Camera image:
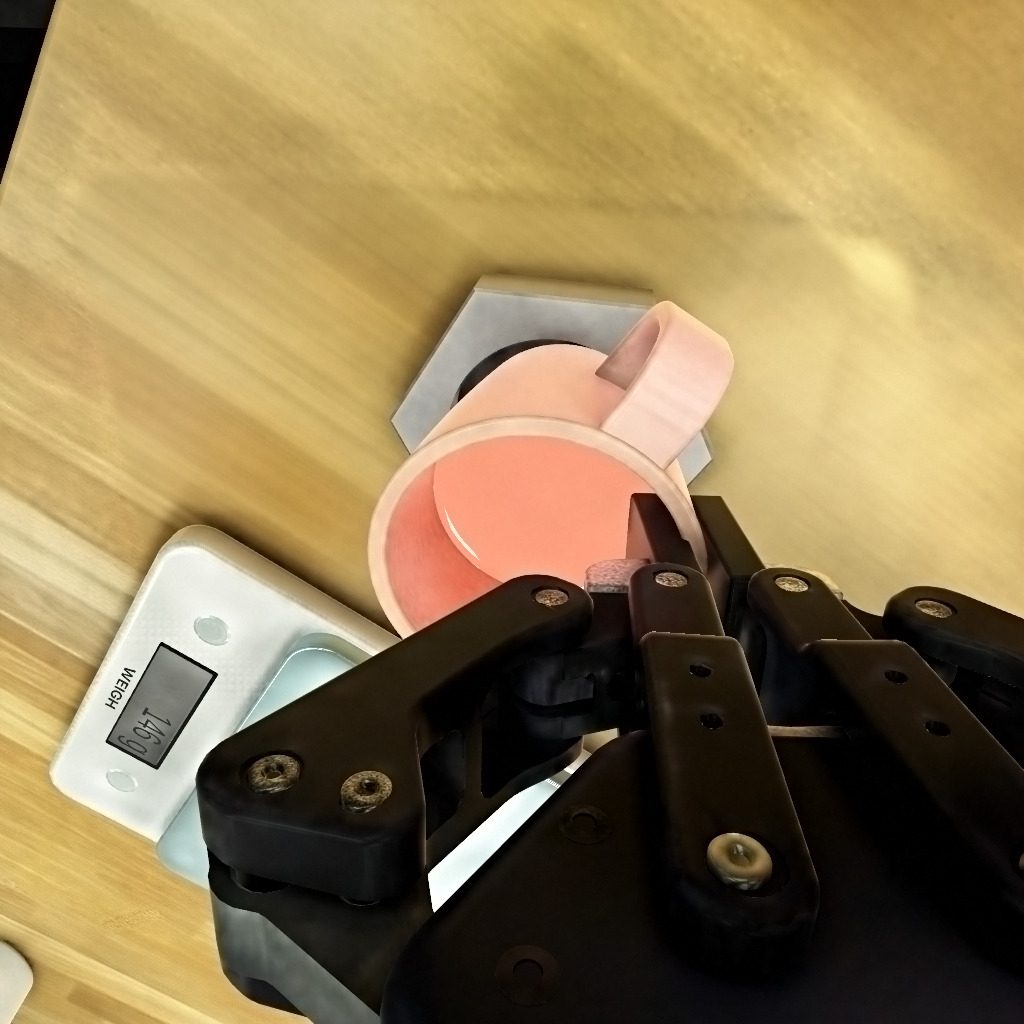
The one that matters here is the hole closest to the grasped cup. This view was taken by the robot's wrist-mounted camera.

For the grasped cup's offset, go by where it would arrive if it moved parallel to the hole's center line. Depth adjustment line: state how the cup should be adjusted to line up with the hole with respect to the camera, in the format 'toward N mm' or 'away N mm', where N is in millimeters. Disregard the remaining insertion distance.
away 6.1 mm
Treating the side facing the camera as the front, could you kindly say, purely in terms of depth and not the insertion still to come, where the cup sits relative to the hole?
In front of it
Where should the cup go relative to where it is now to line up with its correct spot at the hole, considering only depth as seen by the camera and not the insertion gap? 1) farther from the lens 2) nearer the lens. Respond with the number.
1
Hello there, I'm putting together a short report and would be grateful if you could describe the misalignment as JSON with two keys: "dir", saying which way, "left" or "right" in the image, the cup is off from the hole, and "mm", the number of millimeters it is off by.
{"dir": "right", "mm": 3.2}
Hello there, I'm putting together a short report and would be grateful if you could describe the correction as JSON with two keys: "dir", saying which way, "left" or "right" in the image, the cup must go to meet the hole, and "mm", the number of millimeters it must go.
{"dir": "left", "mm": 3.2}
